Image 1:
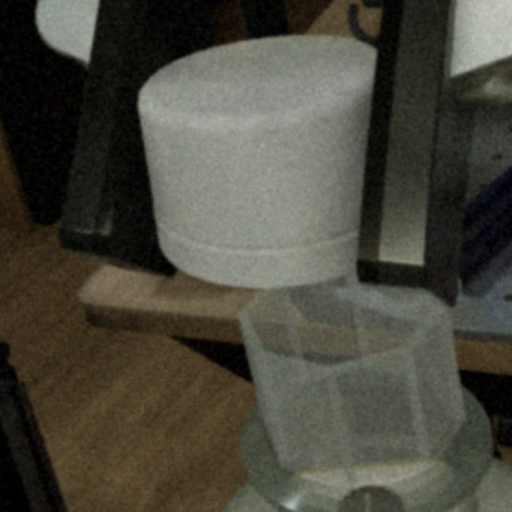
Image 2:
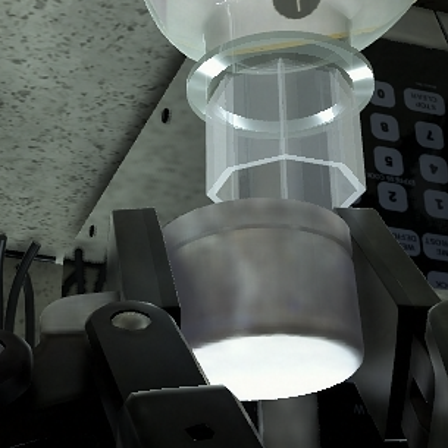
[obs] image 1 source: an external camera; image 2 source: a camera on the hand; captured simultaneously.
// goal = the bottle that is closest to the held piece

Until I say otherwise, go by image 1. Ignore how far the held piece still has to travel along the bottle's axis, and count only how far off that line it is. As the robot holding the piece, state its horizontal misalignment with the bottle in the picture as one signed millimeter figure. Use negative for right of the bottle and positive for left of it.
+5.1 mm
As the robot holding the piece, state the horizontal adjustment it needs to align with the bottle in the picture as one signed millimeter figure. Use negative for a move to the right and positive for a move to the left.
-5.1 mm
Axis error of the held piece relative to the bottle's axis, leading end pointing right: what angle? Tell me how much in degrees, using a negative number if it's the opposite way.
-3
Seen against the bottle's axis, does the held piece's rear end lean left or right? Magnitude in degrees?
right, 3°
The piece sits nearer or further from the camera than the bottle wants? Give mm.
Further, 4.8 mm.
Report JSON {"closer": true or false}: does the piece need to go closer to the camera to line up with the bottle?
{"closer": true}
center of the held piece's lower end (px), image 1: [281, 228]
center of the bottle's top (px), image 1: [338, 308]
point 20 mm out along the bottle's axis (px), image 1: [312, 171]
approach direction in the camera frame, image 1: [0.25, 0.89, 0.39]
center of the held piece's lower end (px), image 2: [250, 240]
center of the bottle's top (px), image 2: [285, 192]
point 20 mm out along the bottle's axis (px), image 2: [291, 303]
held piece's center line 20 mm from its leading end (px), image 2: [261, 359]
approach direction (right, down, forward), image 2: [0.03, -0.87, 0.49]
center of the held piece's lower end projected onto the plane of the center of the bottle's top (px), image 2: [248, 184]
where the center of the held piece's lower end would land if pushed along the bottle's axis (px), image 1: [295, 295]
